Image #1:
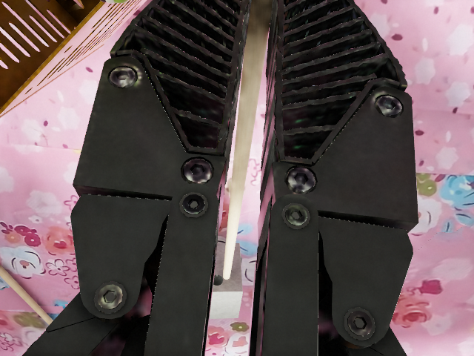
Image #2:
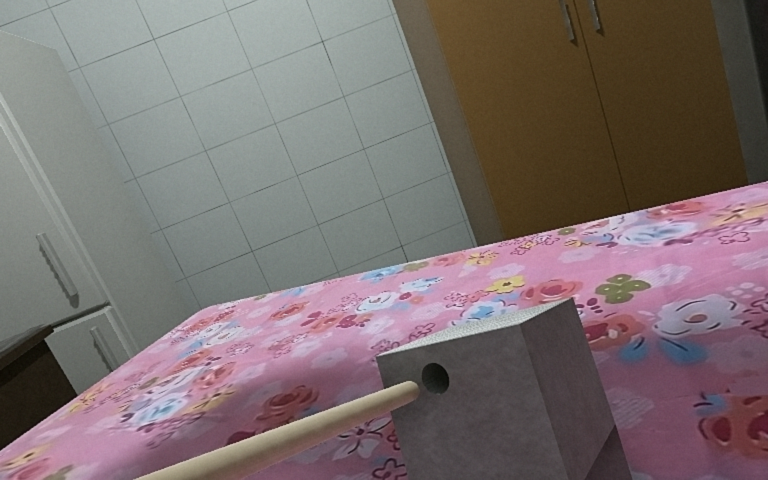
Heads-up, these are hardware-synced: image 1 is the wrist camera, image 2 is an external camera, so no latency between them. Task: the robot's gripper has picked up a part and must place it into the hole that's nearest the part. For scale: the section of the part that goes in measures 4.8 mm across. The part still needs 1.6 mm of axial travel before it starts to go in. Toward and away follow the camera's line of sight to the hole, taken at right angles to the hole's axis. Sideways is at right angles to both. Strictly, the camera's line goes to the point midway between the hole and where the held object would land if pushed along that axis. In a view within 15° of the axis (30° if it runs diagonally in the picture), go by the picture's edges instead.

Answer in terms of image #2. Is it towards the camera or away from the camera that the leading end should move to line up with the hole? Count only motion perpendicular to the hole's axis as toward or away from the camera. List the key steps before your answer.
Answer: Image #2: leading end at [413, 389], hole at [435, 378]
Image #1: leading end at [226, 276], hole at [217, 280]
Let g be the gap along the axis, d the offset away from image #2's camera, and s the offset downward in image #2
s ≈ -0.2 mm
In image #2 it looks 5.8 mm out along the axis: 0.55 g + 0.83 d = 5.8
In image #1 it looks 5.6 mm across the axis (right is positive): 0.94 d - 0.34 s = 5.6
Solving: g = 1.7 mm, d = 5.9 mm
Answer: Towards
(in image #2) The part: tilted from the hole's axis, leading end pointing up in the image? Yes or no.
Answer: No
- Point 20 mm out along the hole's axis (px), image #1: [218, 264]
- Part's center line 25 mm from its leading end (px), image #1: [228, 259]
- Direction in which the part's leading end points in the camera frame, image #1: [-0.07, 0.58, 0.81]
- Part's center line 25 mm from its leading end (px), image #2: [344, 417]
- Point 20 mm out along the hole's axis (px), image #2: [386, 405]
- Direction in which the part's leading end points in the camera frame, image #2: [0.59, 0.03, 0.81]
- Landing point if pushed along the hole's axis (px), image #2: [416, 387]
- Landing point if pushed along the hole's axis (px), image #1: [226, 278]
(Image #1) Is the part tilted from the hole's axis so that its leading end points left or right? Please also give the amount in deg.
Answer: 0°
